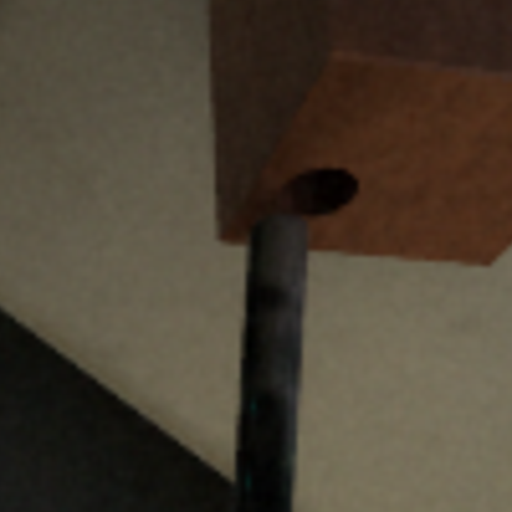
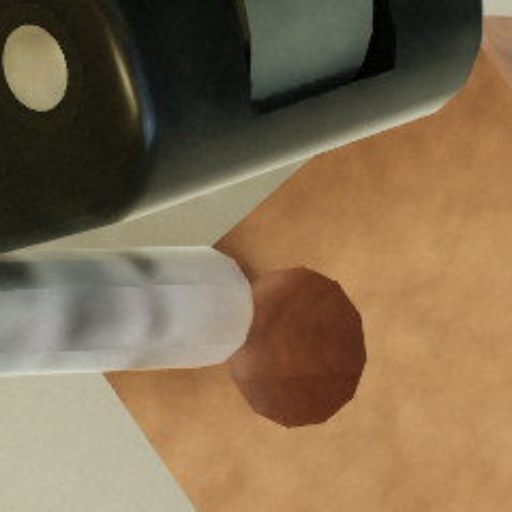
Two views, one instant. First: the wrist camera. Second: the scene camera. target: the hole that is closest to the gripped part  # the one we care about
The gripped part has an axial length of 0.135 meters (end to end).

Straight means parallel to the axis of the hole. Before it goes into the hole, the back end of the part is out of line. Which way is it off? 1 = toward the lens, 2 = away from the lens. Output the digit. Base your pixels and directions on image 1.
2
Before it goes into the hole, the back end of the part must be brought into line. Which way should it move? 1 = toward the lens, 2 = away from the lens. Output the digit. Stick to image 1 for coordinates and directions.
1
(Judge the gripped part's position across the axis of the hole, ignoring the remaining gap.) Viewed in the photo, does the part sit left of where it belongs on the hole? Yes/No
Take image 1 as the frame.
Yes
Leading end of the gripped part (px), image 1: (279, 224)
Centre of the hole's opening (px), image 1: (317, 193)
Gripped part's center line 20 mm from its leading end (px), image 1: (271, 370)
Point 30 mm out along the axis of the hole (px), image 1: (327, 407)
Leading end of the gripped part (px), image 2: (212, 306)
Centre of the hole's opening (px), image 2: (295, 347)
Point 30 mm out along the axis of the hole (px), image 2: (82, 357)
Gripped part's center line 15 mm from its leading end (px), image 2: (84, 311)
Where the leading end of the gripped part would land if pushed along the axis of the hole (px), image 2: (237, 305)
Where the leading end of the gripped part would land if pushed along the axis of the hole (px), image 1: (278, 198)
